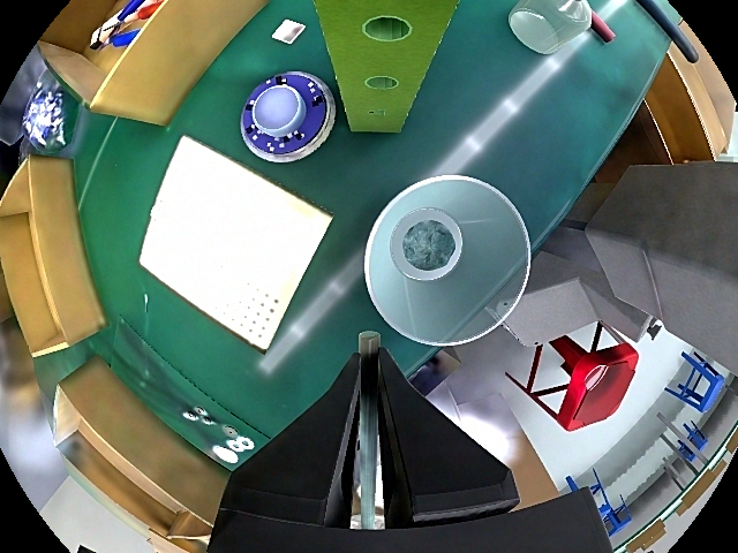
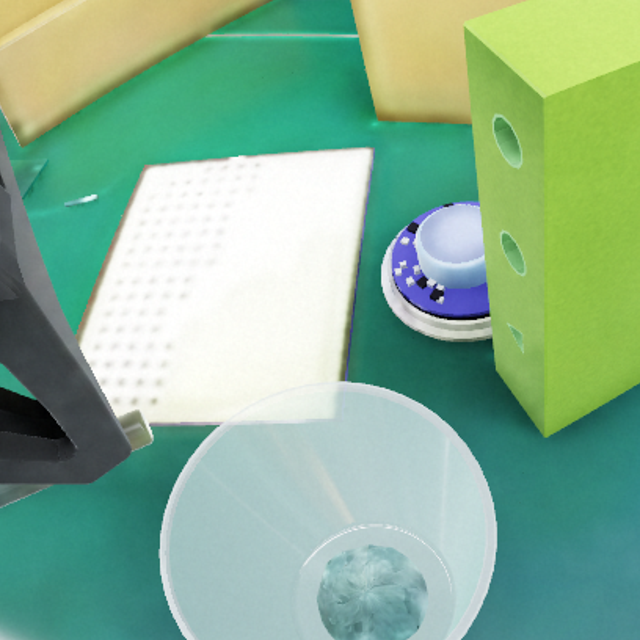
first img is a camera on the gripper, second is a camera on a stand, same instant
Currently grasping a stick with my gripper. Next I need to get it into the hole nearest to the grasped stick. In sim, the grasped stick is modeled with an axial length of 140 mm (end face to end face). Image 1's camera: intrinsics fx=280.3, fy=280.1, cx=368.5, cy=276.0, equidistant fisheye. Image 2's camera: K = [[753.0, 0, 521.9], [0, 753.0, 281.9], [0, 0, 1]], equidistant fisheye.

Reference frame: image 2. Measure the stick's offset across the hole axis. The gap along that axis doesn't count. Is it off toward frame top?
Yes

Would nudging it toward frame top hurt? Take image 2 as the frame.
Yes

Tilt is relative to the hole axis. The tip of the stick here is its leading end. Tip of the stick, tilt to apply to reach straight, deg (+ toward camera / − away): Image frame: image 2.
6°

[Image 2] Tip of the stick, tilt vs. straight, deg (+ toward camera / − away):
-6°

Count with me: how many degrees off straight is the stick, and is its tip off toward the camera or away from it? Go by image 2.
6 degrees, away from the camera.

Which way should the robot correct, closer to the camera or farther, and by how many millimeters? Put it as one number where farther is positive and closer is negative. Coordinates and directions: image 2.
-1.3 mm

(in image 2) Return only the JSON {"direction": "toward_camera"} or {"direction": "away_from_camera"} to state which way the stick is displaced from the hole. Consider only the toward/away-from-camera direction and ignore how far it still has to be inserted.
{"direction": "away_from_camera"}
